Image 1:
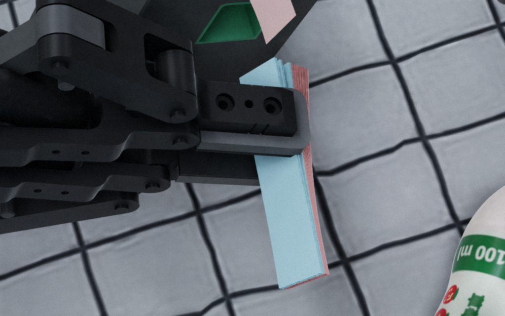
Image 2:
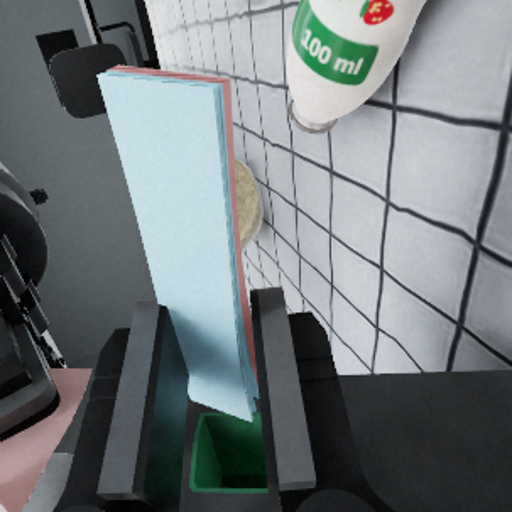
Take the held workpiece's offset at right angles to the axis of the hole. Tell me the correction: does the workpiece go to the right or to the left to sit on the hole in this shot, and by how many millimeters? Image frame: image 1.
To the left, 6.1 millimeters
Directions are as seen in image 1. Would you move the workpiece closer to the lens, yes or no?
Yes
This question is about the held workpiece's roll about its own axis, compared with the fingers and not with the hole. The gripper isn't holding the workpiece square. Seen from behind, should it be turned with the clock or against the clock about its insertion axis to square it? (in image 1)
It should be turned against the clock.
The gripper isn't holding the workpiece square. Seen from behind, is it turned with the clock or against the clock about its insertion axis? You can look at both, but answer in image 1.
It's turned with the clock.
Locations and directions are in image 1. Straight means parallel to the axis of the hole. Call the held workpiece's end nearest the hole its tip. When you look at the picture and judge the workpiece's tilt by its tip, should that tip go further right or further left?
The tip should go further left.
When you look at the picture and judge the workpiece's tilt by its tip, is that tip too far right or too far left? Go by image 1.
The tip is too far right.
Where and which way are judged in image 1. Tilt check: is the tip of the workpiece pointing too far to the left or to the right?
right
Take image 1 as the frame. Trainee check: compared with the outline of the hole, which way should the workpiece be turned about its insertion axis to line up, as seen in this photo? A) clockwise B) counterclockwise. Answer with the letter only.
B
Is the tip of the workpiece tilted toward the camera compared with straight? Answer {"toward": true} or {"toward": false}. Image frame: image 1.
{"toward": false}
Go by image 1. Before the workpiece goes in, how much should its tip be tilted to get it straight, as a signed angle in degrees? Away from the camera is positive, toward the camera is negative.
-3°
